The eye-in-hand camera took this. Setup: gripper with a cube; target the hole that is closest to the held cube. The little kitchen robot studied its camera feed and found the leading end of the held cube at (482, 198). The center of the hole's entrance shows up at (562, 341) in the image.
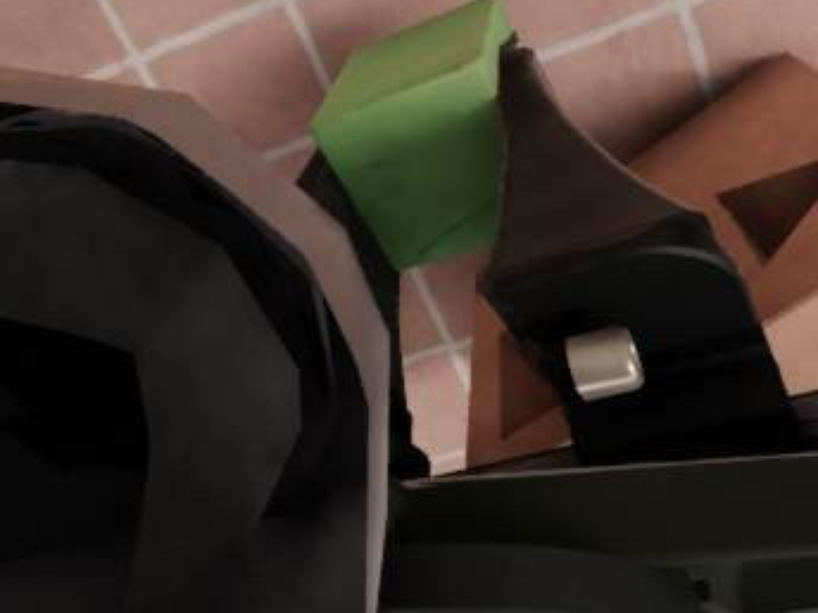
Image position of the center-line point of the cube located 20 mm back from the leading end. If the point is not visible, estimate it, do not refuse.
(439, 120)
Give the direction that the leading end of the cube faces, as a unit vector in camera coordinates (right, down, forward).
[0.44, 0.80, 0.41]
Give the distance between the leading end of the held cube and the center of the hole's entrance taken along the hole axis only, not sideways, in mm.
36
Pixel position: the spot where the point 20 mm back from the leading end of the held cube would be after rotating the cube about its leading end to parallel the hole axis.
(417, 128)
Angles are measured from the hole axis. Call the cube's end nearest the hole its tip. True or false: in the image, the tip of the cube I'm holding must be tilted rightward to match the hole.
True
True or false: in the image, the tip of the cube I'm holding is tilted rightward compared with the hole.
False
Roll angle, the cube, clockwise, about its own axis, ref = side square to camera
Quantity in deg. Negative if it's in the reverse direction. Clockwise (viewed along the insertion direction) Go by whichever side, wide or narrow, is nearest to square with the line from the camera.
+22
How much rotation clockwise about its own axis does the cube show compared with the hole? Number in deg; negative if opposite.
+11
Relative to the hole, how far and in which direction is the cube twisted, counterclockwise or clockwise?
It's twisted 11° clockwise.
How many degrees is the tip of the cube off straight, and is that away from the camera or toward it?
13°, away from the camera
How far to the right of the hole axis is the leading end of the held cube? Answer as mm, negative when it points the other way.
+8
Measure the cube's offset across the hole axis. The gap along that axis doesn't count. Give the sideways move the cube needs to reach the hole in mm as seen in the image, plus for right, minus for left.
-8 mm
